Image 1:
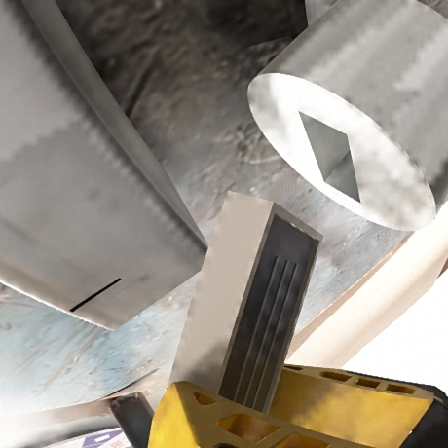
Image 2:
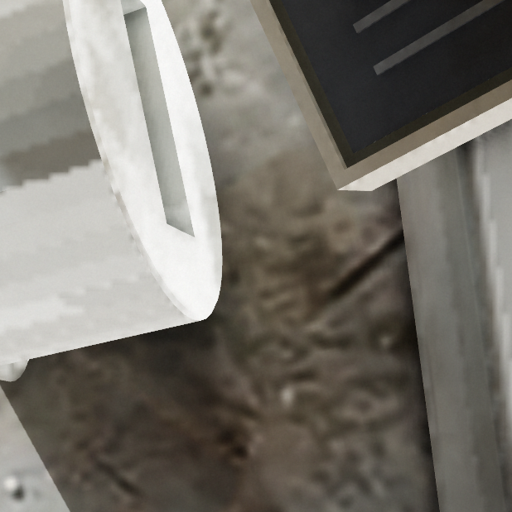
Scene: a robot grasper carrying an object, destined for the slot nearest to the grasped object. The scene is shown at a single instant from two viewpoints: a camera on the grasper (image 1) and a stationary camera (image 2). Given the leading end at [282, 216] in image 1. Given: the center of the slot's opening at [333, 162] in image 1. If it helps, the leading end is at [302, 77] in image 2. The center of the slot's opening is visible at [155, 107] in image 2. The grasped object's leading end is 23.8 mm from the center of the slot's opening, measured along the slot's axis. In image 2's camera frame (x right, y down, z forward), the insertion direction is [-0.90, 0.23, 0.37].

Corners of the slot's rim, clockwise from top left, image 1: [297, 110], [346, 134], [360, 203], [324, 182]
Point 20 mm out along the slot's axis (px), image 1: [295, 211]
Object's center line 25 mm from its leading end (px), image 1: [256, 296]
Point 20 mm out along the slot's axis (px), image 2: [274, 69]
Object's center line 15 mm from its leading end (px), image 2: [388, 23]
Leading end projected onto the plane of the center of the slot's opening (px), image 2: [160, 121]
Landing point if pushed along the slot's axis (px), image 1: [329, 157]
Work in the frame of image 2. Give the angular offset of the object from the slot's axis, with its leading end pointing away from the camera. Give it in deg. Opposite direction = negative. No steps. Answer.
14
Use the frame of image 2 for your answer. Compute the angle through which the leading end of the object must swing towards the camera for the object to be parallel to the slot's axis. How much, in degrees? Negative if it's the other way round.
14
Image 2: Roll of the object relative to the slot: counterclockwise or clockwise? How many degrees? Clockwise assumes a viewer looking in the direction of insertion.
3 degrees counterclockwise
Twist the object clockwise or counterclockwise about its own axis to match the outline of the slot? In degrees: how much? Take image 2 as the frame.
3 degrees clockwise
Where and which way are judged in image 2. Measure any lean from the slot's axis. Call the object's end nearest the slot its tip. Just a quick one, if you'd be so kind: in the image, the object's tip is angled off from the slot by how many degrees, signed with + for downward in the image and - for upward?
+15°
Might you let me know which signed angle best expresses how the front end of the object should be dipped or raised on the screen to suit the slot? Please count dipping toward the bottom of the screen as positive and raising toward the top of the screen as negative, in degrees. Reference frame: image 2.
-15°
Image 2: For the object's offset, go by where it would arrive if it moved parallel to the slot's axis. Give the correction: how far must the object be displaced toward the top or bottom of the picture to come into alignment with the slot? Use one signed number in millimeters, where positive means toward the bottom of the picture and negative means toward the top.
-2.5 mm
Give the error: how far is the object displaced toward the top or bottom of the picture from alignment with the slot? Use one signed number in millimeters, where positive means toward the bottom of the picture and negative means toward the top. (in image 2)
+2.5 mm
